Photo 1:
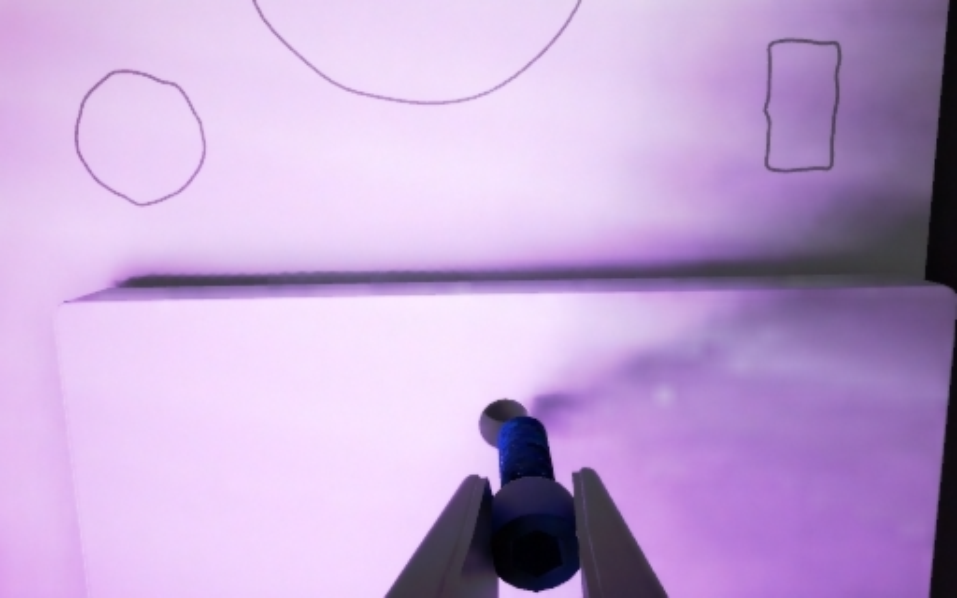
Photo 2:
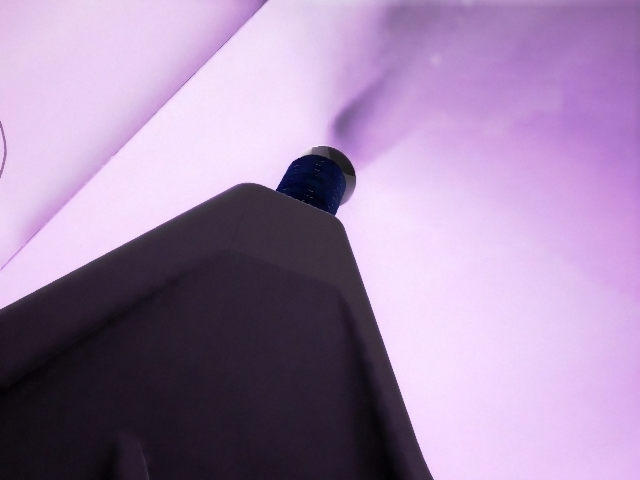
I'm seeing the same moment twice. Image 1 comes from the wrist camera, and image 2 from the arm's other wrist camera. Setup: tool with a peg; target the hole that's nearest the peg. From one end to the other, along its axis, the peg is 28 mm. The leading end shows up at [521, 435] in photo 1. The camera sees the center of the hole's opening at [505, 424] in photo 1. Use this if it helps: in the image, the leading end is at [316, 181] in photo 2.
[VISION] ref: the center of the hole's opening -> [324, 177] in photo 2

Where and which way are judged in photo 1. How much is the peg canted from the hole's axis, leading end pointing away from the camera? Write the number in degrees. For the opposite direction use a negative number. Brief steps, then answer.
If it were straight, the peg would be seen about 21° from end-on
It's seen about 32° from end-on
Its back end leans 32 - 21 = 11° farther from the camera, so its leading end points closer to the camera
=> -11
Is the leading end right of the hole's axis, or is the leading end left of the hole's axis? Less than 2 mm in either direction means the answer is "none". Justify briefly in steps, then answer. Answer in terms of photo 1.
Leading end at [521, 435], hole at [505, 424]
Gap along the axis ≈ 7.1 mm
Pushed straight in, it lands at [519, 420]
Its miss has a component of 14.5 px right
Scale that way ≈ 5.87 px/mm
Offset = 14.5 / 5.87 = 2.5 mm
=> right
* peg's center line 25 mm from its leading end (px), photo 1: [535, 538]
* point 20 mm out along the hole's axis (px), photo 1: [509, 472]
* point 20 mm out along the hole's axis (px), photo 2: [265, 233]
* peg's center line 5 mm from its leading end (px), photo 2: [307, 199]
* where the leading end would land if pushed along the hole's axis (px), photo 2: [334, 164]
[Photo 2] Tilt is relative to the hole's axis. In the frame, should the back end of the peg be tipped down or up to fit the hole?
up
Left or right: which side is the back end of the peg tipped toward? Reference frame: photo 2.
Right
